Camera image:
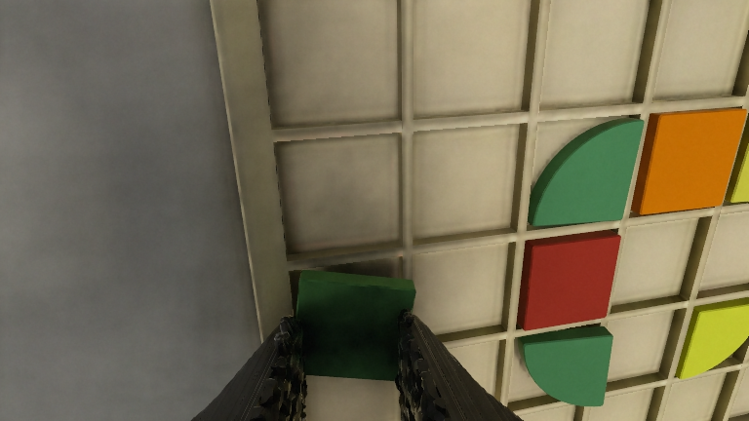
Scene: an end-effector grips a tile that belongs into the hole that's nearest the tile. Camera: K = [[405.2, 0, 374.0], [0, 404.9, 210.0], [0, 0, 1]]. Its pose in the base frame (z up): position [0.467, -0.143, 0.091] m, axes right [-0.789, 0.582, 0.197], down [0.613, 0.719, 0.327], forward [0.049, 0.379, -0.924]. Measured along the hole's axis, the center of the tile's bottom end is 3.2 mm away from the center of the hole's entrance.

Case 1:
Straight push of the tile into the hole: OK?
Not yet. Tilt the tile's rear end 8° right, pivoting on its leading end. Turn it 10° counterclockwise, as seen from its rear end. Then push it straight in.
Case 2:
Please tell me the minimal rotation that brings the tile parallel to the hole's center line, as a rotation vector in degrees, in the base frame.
[-4, -7, 0]
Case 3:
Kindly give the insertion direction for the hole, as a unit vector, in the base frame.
[0.00, 0.00, -1.00]
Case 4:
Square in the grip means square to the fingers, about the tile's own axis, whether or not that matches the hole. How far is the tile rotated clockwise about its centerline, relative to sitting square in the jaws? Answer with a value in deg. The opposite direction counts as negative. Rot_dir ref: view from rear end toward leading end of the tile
8
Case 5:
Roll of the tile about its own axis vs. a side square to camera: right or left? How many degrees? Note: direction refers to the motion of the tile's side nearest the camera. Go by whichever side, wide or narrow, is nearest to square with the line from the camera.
right, 7°
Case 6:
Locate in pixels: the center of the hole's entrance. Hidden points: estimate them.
[349, 312]
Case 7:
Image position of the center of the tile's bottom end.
[351, 321]
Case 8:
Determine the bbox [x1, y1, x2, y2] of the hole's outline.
[286, 255, 404, 367]
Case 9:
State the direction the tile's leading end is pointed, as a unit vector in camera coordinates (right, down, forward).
[-0.06, -0.34, 0.94]
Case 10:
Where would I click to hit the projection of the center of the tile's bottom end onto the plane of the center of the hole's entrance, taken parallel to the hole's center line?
[349, 313]
